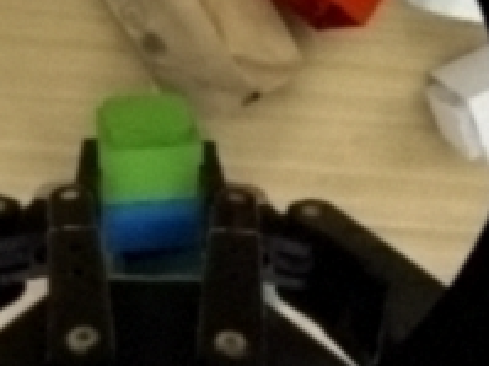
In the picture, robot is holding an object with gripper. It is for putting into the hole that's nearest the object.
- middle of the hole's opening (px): (155, 245)
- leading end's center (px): (147, 220)
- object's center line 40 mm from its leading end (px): (145, 120)
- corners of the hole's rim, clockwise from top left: (114, 229), (195, 213), (203, 264), (110, 282)
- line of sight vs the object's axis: 53°
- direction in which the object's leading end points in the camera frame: [0.01, 0.87, 0.49]
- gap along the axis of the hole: 12 mm
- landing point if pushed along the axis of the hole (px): (154, 246)
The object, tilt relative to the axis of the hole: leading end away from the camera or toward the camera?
away
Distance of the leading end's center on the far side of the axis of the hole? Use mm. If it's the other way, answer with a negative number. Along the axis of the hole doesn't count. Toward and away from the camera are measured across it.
0
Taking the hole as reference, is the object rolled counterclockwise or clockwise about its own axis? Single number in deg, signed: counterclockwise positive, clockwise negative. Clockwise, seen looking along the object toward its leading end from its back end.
6
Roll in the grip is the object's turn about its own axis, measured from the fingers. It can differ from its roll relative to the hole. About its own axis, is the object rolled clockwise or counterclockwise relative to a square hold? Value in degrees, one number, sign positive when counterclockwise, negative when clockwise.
7
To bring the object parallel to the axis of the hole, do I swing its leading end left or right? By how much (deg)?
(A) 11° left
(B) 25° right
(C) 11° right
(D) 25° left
C
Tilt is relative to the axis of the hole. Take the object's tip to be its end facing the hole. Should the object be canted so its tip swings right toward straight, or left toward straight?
Right
